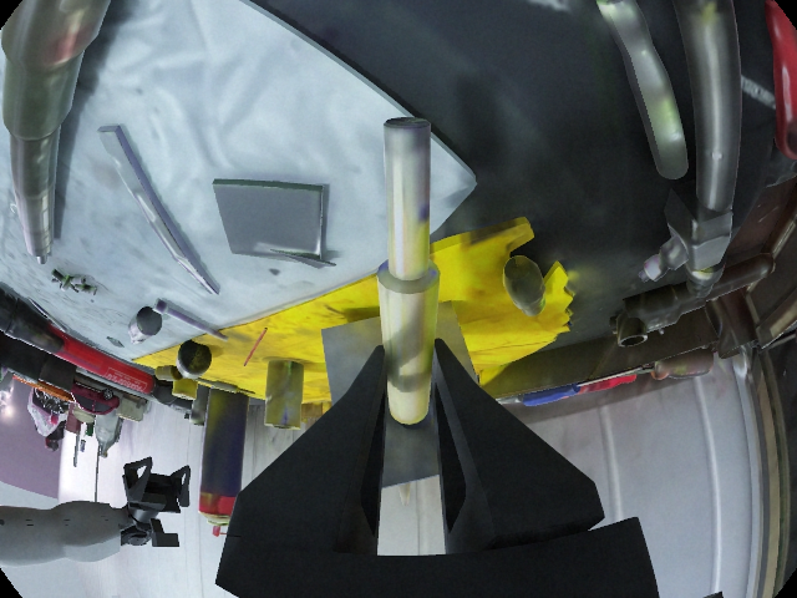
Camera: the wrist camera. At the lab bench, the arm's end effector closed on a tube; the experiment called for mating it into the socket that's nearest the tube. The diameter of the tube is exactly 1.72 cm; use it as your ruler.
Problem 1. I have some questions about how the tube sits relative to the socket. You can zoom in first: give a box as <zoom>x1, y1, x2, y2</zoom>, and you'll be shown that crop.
<zoom>320, 310, 480, 470</zoom>
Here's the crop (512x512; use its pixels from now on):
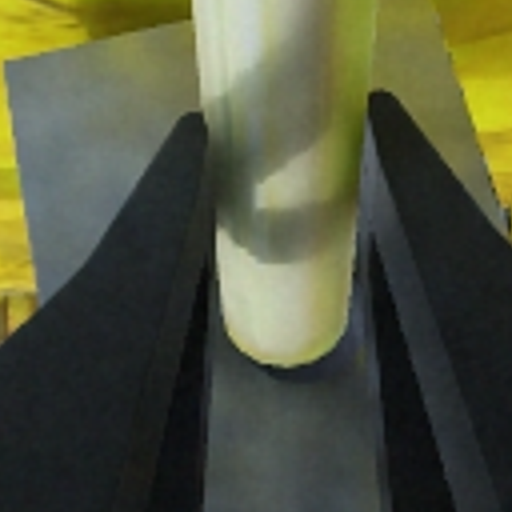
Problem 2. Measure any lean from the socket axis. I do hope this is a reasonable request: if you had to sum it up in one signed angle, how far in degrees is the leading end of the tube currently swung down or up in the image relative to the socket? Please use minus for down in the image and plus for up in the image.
-18°
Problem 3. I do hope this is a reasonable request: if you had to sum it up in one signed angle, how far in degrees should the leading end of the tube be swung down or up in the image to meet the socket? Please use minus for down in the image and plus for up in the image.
+18°
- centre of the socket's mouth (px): (301, 317)
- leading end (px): (285, 312)
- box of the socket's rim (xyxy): [234, 254, 367, 382]
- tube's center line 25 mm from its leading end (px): (286, 216)
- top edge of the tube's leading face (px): (285, 259)
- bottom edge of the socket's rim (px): (301, 384)
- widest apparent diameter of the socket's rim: 136 px
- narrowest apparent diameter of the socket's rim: 128 px
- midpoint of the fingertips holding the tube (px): (286, 142)
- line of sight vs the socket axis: 9°
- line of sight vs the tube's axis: 28°
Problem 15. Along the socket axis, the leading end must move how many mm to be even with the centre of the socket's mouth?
Can't tell exactly when looking along the axis: probably 0 to 11 mm. A side view would help.
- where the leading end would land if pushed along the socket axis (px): (286, 317)
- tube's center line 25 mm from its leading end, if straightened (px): (282, 277)
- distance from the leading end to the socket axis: 2.1 mm
